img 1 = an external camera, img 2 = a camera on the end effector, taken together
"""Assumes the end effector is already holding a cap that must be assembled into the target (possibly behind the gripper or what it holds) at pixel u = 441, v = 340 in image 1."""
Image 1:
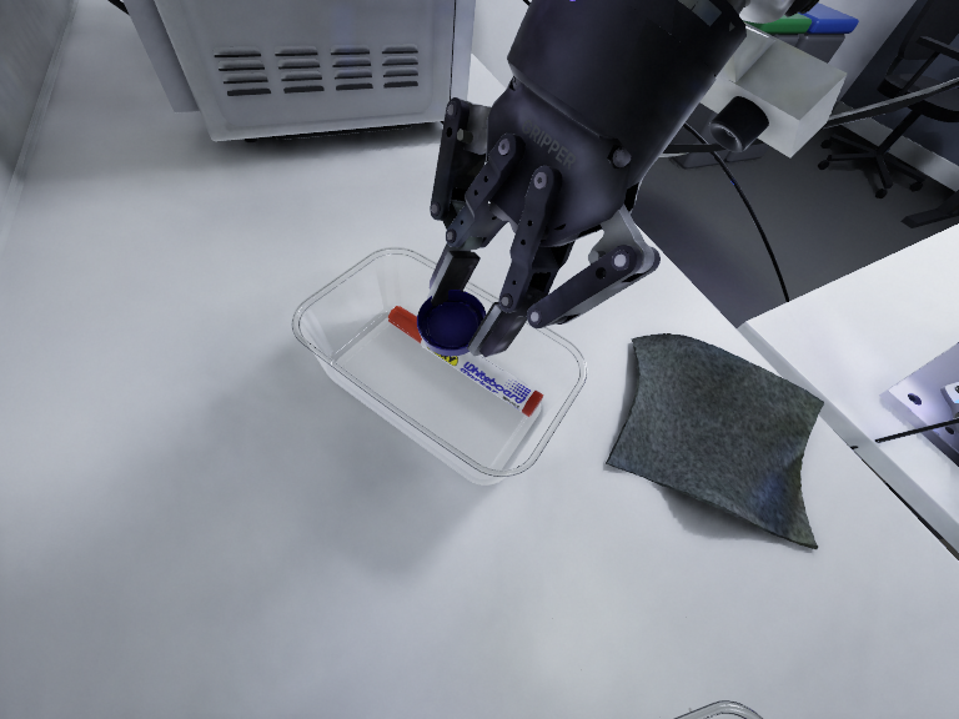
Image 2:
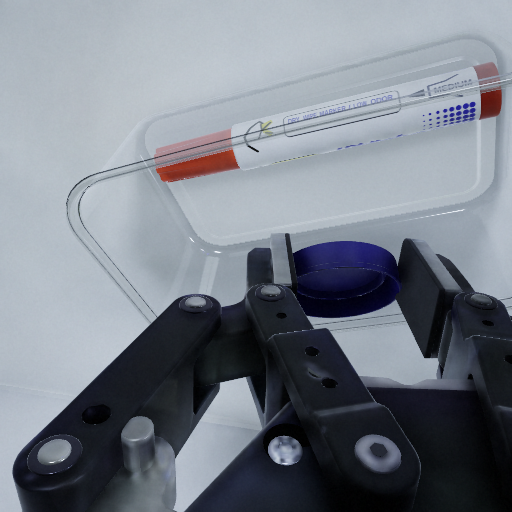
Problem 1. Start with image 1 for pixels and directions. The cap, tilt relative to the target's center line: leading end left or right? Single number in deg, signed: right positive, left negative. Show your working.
Leading end at [453, 326]
10 mm back along its center line: [451, 318]
If it were straight, that would be at [454, 315]
The difference has a component of 2.3 px left
At about 1.7 px/mm, that's 2.3 / 1.7 = 1.4 mm
Its tail end leans asin(1.4 / 10) = 8° that way, so its leading end points right
=> +8
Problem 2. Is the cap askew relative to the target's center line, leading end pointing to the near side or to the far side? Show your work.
If it were straight, the cap would be seen about 40° from end-on
It's seen about 30° from end-on
Its tail end leans 40 - 30 = 10° to the near side, so its leading end points to the far side
=> far side
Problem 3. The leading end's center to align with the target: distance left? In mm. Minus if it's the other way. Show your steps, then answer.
Leading end at [453, 326], target at [441, 340]
Gap along the axis ≈ 13.5 mm
Pushed straight in, it lands at [451, 340]
Its miss has a component of 10.5 px right
Scale that way ≈ 1.57 px/mm
Offset = 10.5 / 1.57 = 6.7 mm
=> +6.7
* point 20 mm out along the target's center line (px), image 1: [442, 319]
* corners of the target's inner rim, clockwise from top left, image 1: [278, 321], [393, 240], [596, 357], [511, 488]
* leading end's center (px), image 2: [336, 270]
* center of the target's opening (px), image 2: [323, 252]
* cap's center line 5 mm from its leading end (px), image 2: [337, 283]
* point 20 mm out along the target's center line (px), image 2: [325, 294]
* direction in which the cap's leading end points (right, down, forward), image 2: [0.00, -0.87, 0.49]
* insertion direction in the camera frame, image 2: [0.06, -0.75, 0.66]
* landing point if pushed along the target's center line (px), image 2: [334, 242]
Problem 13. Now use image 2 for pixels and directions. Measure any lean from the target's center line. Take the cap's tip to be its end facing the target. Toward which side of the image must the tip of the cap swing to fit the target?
Right
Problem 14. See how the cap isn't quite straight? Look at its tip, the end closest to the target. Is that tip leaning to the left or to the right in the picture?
Left
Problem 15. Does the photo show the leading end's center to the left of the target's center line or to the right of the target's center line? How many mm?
4.3 mm right
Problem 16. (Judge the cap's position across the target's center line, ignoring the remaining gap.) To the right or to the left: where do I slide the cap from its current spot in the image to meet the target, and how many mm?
To the left, 4.3 mm
